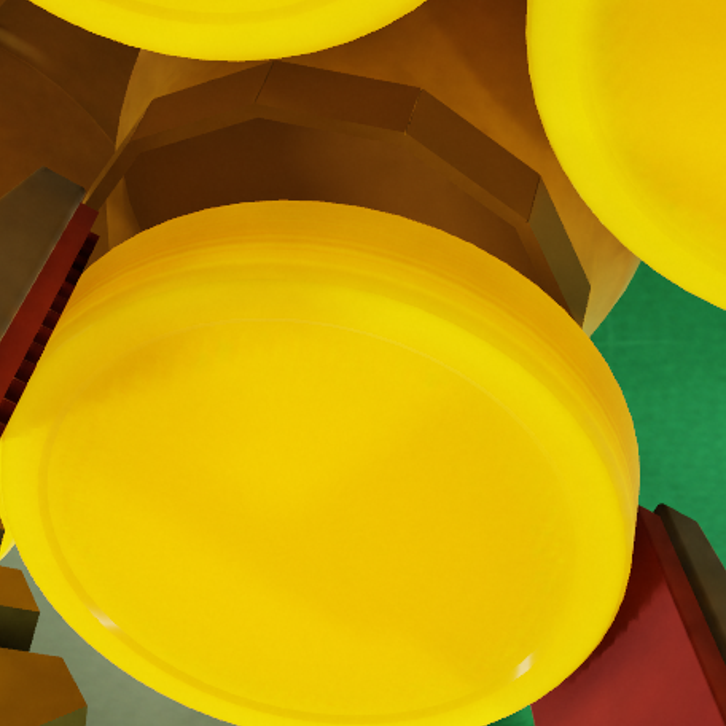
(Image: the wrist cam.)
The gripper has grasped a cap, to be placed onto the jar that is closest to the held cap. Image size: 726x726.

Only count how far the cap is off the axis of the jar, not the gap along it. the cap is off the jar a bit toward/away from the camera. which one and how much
away, 3 mm
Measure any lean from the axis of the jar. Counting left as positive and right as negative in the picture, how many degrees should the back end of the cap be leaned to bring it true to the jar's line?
2.9°
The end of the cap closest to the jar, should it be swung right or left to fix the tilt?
It should be swung right.
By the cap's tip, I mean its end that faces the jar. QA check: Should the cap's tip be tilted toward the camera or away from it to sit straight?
The tip should be tilted 6.9° toward the camera.
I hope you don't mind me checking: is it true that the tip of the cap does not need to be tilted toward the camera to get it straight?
No
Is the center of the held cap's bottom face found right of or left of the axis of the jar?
right
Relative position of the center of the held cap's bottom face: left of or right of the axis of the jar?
right
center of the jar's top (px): (314, 331)
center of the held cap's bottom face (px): (324, 469)
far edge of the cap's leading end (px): (253, 657)
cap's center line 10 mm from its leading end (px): (305, 541)
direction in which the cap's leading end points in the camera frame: [0.17, -0.67, 0.73]
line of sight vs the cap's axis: 42.4°
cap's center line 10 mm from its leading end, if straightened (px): (297, 547)
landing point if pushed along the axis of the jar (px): (359, 369)
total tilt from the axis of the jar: 7.4°
